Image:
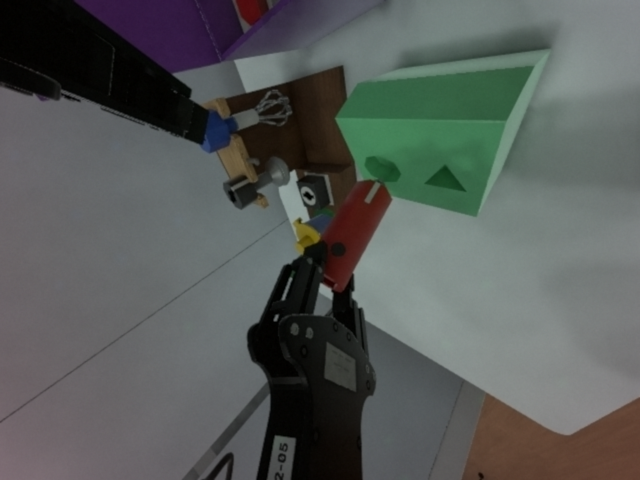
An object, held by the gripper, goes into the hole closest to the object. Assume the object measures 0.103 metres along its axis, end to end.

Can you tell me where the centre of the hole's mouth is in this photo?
[381, 169]
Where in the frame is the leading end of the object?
[379, 183]
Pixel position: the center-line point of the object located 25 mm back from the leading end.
[367, 202]
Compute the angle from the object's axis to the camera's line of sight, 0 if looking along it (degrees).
49
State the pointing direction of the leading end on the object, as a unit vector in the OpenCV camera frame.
[0.51, -0.78, 0.35]
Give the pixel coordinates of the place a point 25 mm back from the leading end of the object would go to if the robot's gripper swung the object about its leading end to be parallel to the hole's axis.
[366, 205]
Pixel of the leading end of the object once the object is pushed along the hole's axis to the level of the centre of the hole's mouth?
[387, 169]
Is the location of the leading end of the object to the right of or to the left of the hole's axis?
right
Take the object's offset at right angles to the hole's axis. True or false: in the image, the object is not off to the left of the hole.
True
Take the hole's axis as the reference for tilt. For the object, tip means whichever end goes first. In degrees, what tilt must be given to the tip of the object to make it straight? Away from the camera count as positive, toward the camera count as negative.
-14°
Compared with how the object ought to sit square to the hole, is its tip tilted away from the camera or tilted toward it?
Away from the camera
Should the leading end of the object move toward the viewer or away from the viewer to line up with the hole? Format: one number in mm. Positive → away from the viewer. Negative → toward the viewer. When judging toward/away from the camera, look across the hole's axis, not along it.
6
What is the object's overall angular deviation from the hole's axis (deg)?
14
